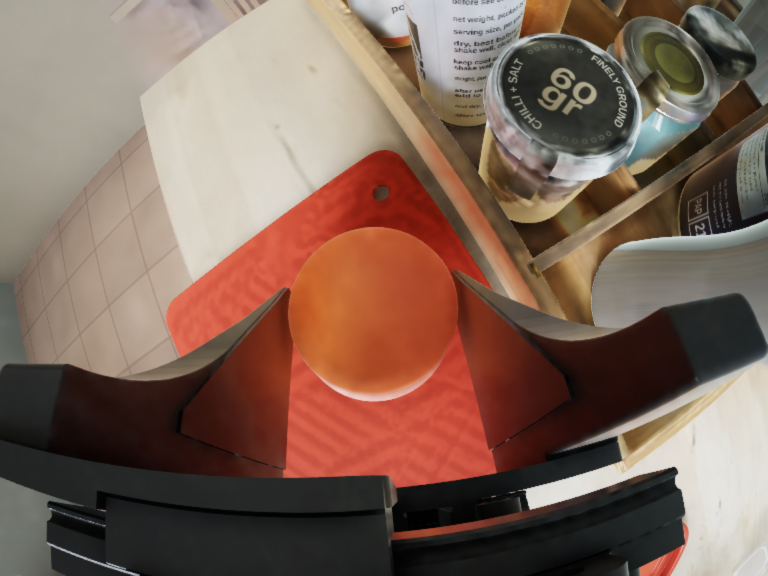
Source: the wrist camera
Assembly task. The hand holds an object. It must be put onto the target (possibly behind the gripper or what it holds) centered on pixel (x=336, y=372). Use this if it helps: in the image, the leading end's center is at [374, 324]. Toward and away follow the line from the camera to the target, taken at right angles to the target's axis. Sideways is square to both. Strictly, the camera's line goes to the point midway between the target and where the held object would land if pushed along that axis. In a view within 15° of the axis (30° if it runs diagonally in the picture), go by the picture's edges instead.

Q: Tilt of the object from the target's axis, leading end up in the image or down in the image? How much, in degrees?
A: Down, 9°
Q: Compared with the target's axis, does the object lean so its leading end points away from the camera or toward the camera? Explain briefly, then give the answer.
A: Leading end at [374, 324]
30 mm back along its center line: [368, 311]
If it were straight, that would be at [359, 327]
The difference has a component of 13.4 px toward the camera
At about 2.4 px/mm, that's 13.4 / 2.4 = 5.6 mm
Its tail end leans asin(5.6 / 30) = 11° that way, so its leading end points away from the camera
So: Away
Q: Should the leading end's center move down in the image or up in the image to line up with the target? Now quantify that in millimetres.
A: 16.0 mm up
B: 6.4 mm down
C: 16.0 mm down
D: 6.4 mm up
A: C
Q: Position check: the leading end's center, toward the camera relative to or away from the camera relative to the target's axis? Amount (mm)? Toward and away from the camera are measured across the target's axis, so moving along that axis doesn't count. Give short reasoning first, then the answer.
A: Leading end at [374, 324], target at [336, 372]
Gap along the axis ≈ 13.6 mm
Pushed straight on, it lands at [379, 324]
Its miss has a component of 58.2 px toward the camera
Scale that way ≈ 1.82 px/mm
Offset = 58.2 / 1.82 = 32.0 mm
So: Toward, 32.0 mm
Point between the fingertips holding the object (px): [367, 285]
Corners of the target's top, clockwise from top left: [159, 310], [391, 139], [574, 431], [297, 558]
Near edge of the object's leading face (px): [445, 299]
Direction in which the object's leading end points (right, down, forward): [0.06, 0.28, 0.96]
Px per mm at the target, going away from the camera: 1.7
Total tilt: 14°
